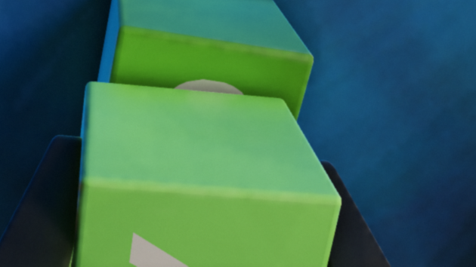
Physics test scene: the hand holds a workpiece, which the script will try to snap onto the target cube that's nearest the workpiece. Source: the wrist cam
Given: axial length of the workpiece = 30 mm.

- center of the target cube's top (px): [198, 131]
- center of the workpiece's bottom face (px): [173, 177]
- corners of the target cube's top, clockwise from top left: [119, 25], [317, 56], [269, 226], [86, 202]
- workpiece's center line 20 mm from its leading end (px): [187, 252]
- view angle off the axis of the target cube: 28°
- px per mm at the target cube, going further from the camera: 5.8
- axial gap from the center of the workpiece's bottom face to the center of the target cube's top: 1.7 mm
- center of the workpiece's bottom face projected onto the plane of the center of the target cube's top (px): [172, 171]
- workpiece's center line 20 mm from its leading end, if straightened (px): [186, 255]
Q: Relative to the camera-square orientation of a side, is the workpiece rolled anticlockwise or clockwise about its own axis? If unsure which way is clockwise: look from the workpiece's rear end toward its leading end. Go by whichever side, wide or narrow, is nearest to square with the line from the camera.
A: clockwise
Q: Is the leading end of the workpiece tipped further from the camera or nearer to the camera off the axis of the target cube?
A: further
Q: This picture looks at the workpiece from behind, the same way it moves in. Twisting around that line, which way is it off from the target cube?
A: Counterclockwise.
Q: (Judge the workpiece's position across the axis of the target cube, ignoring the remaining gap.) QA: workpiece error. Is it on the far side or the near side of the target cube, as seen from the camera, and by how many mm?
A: Far side, 5.9 mm
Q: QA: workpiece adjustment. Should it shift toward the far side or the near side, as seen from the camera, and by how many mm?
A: Near side, 5.9 mm
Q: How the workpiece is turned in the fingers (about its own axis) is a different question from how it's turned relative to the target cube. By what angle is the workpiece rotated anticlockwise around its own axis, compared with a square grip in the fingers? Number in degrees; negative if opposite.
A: 1
